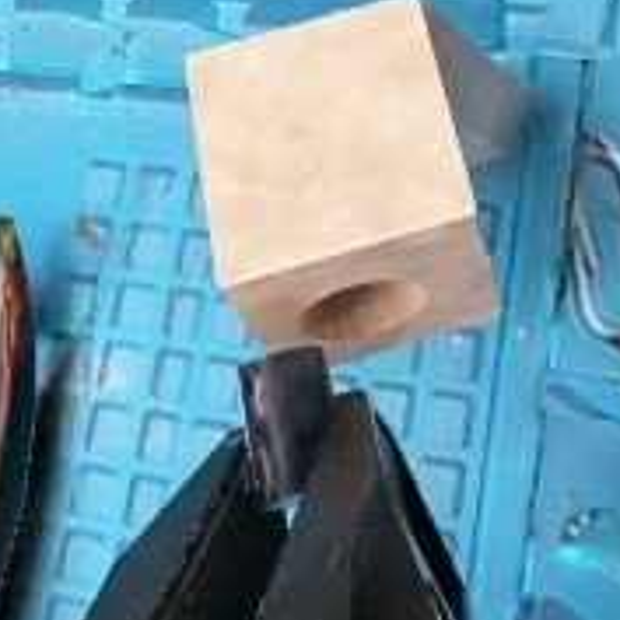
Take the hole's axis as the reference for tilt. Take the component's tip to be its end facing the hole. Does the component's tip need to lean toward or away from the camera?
It needs to lean away from the camera.
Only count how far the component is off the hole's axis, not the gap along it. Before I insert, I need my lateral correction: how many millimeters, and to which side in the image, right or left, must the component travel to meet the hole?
8.6 mm, right
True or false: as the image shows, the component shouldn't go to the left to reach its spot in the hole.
True
